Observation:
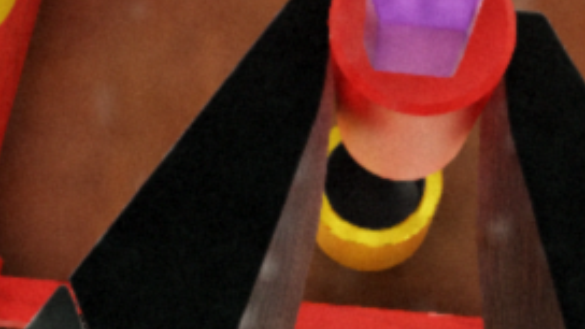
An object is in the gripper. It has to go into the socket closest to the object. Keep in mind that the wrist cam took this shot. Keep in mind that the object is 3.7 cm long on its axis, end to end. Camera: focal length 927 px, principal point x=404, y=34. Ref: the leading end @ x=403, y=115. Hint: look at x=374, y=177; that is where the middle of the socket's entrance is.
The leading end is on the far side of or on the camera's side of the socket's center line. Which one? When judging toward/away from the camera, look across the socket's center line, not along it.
camera's side
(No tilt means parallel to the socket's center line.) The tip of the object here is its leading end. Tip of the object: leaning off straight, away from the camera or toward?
Away
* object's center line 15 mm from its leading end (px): x=410, y=79
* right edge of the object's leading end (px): x=467, y=127
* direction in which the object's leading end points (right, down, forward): [-0.05, 0.30, 0.95]
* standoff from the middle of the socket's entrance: 38.7 mm
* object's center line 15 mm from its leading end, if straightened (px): x=414, y=59
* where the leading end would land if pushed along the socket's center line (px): x=383, y=208
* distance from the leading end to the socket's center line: 4.7 mm
